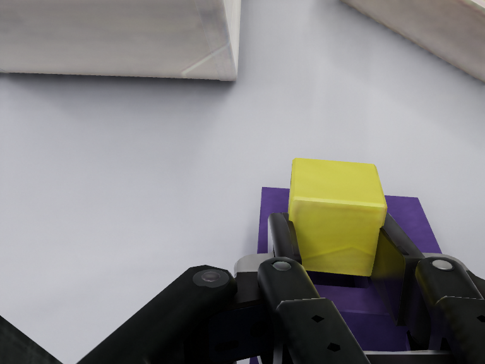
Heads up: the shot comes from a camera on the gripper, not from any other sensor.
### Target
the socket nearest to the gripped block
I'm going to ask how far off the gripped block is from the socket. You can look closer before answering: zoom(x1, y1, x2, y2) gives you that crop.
zoom(220, 130, 420, 330)
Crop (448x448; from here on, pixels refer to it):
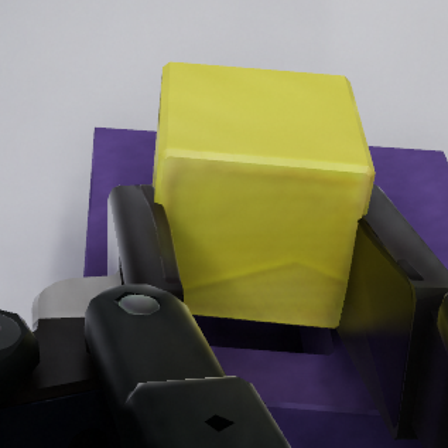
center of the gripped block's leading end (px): (238, 266)
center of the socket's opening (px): (226, 285)
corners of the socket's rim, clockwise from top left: (131, 225), (310, 238), (335, 355), (130, 340)
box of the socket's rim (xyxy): [130, 225, 335, 355]
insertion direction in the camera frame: [-0.03, 0.85, 0.52]
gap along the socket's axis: 0.005 m
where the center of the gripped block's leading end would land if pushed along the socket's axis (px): (235, 288)
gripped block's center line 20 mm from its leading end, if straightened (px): (255, 166)
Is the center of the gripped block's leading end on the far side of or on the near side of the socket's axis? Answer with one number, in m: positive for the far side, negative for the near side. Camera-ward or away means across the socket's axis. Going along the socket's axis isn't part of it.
0.000
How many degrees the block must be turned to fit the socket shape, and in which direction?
2.2° counterclockwise
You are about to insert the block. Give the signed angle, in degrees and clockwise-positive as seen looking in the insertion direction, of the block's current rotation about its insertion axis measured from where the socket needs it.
+2.2°
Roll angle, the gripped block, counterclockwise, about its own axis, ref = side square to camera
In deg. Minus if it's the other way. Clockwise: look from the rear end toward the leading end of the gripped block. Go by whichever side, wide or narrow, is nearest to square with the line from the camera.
+7.8
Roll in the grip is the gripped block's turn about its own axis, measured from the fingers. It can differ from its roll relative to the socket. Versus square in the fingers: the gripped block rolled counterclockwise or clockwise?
clockwise
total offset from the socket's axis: 0.002 m
